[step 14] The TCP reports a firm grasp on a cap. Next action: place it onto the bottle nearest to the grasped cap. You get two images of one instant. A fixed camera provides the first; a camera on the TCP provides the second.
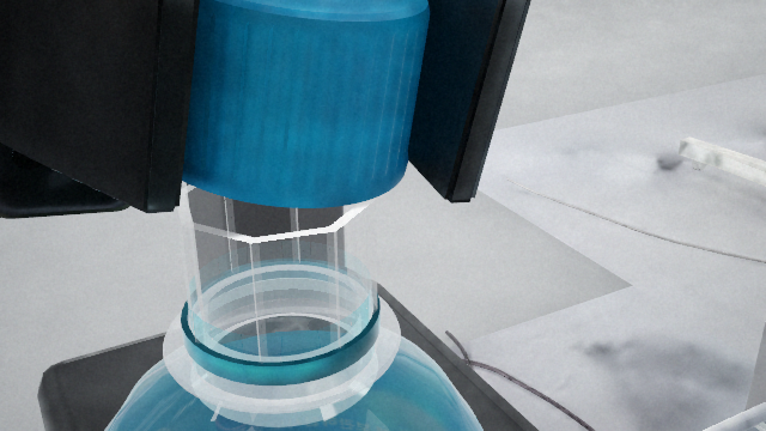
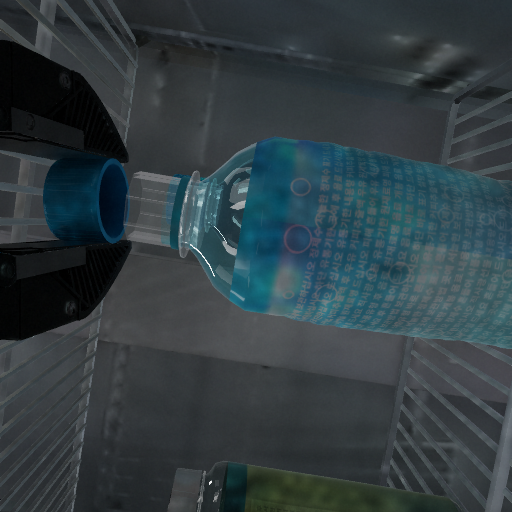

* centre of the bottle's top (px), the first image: x=274, y=195
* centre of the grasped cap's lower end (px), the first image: x=278, y=146
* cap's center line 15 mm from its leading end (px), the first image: x=292, y=24
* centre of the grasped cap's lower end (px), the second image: x=114, y=201
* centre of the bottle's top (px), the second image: x=133, y=205
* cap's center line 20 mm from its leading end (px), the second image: x=63, y=200
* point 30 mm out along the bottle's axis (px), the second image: x=52, y=191
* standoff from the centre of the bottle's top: 0.0079 m
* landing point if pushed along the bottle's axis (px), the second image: x=135, y=204
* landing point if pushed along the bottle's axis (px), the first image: x=281, y=205
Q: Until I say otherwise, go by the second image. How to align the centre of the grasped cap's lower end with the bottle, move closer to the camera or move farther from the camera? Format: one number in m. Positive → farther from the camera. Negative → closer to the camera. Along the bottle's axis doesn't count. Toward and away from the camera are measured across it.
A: -0.0031
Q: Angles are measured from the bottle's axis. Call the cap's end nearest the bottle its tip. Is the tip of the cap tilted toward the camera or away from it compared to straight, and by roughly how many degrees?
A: Toward the camera, 5.8°
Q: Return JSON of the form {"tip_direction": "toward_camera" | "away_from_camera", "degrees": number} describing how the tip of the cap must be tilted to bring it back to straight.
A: {"tip_direction": "away_from_camera", "degrees": 5.8}
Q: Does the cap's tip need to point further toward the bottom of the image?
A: Yes
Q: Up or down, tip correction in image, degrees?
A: Down 7.7°
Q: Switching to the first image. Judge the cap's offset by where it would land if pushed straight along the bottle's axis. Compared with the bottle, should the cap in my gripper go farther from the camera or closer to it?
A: It should go farther from the camera.
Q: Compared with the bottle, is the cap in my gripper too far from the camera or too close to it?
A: It's too close to the camera.
